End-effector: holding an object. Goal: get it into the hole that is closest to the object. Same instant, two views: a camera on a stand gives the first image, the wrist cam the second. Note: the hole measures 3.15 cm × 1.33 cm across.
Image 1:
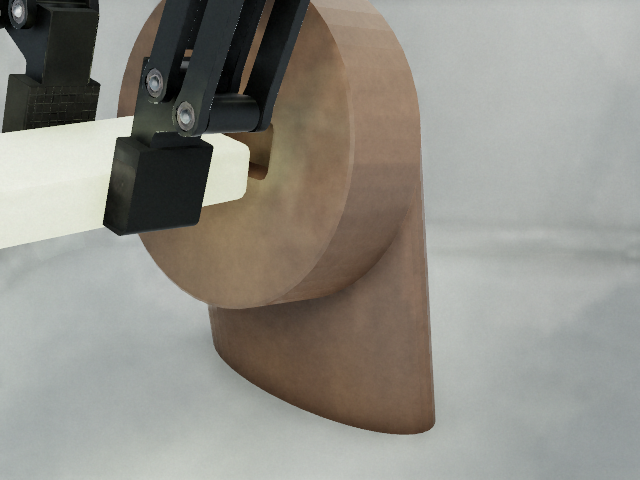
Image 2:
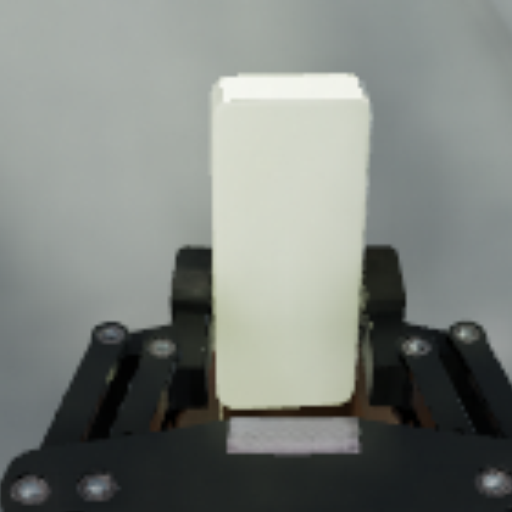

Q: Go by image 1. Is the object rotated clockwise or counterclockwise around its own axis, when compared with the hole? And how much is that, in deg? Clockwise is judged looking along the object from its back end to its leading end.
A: Clockwise, 5.1°
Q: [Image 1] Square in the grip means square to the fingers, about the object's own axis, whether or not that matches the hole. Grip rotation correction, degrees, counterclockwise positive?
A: -3.4°
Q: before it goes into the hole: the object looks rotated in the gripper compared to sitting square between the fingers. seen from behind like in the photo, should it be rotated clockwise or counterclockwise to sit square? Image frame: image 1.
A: clockwise
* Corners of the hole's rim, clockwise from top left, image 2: (218, 398), (353, 381), (367, 423), (225, 442)
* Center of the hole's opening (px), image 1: (221, 137)
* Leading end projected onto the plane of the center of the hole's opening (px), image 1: (223, 152)
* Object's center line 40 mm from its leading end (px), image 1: (55, 178)
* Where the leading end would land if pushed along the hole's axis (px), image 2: (284, 402)
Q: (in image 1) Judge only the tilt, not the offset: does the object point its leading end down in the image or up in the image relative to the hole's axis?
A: Up
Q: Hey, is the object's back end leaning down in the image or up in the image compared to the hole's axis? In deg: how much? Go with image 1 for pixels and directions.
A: Down, 7.2°
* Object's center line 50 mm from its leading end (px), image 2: (288, 213)
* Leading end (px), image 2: (284, 393)
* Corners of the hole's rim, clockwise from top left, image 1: (179, 96), (275, 122), (266, 182), (172, 152)
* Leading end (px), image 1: (211, 152)
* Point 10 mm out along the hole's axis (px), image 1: (188, 137)
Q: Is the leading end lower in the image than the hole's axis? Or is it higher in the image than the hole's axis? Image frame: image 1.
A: Lower
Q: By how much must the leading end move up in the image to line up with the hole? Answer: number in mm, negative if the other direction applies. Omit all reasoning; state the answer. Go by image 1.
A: +3.2
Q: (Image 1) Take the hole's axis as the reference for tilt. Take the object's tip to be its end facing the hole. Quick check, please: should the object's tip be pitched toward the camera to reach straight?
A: No
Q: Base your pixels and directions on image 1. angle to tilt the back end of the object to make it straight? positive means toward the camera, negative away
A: +3.9°
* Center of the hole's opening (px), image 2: (291, 411)
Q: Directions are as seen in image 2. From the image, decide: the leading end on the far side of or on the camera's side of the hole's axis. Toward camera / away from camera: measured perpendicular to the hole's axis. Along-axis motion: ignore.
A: Far side
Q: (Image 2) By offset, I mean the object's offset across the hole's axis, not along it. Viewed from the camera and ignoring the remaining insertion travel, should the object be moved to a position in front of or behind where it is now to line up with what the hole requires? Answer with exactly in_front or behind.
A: in_front
